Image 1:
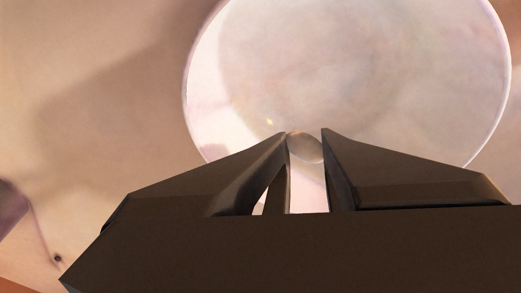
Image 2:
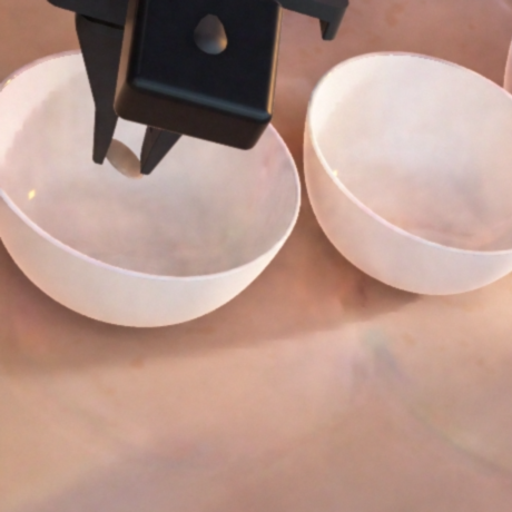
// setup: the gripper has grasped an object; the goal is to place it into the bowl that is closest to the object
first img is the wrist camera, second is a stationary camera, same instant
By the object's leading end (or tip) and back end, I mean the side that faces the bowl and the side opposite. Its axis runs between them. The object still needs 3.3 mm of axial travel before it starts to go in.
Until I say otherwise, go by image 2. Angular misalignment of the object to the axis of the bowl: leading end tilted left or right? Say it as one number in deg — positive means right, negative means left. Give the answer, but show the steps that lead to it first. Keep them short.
Leading end at (121, 161)
10 mm back along its center line: (130, 142)
If it were straight, that would be at (126, 141)
The difference has a component of 3.3 px right
At about 2.89 px/mm, that's 3.3 / 2.89 = 1.1 mm
Its back end leans asin(1.1 / 10) = 6° that way, so its leading end points left
=> -6

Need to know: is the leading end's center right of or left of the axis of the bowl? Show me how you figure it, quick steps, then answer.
Leading end at (121, 161), bowl at (147, 159)
Gap along the axis ≈ 3.3 mm
Pushed straight in, it lands at (119, 167)
Its miss has a component of 24.4 px left
Scale that way ≈ 2.81 px/mm
Offset = 24.4 / 2.81 = 8.7 mm
=> Left

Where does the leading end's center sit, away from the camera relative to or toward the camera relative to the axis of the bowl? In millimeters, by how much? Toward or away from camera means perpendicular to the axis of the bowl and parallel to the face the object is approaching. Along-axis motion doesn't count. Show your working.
Image 2: leading end at (121, 161), bowl at (147, 159)
Image 1: leading end at (305, 145), bowl at (328, 125)
Let g be the gap along the axis, d the offset away from image 2's camera, and s the offset to the right in image 2
s ≈ -8.7 mm
In image 2 it looks -3.3 mm out along the axis: 0.73 g + 0.68 d + 0.01 s = -3.3
In image 1 it looks 7.7 mm out along the axis: 0.59 g - 0.8 d + 0.1 s = 7.7
Solving: g = 3.3 mm, d = -8.3 mm
=> Toward, 8.3 mm

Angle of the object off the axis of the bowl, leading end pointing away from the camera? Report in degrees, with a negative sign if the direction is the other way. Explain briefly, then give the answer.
If it were straight, the object would be seen about 47° from end-on
It's seen about 48° from end-on
Its back end leans 48 - 47 = 1° away from the camera, so its leading end points toward the camera
=> -1
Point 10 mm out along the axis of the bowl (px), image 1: (329, 141)
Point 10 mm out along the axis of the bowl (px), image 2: (152, 140)
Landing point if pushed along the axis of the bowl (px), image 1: (305, 140)
